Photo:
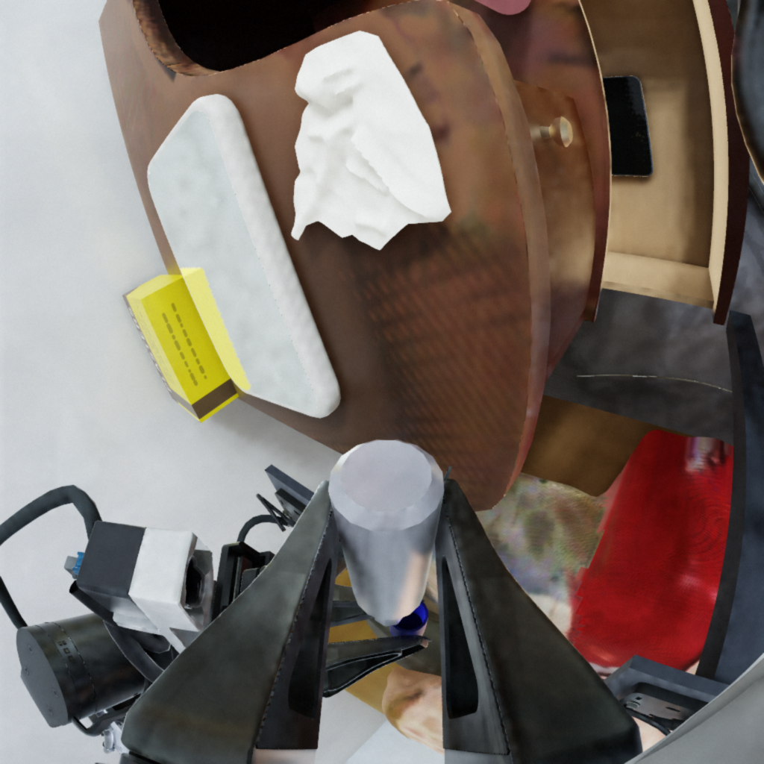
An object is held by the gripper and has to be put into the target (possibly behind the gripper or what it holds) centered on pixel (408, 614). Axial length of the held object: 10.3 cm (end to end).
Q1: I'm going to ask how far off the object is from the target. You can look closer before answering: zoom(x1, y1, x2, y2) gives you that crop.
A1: zoom(330, 530, 460, 660)
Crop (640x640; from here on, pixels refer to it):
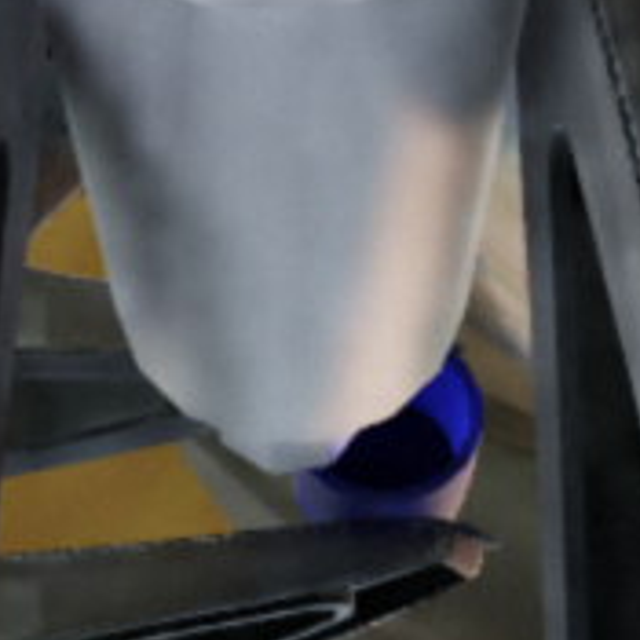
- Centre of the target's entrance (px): (385, 414)
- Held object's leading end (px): (288, 404)
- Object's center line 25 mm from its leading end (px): (285, 315)
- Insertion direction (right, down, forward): [0.03, 0.78, 0.63]
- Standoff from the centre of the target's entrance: 5.4 mm
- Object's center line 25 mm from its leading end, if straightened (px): (284, 313)
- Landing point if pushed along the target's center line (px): (289, 420)
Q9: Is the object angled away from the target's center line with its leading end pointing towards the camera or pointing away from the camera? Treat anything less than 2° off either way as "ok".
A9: ok
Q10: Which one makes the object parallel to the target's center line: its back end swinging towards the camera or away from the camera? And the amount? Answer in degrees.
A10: 0°
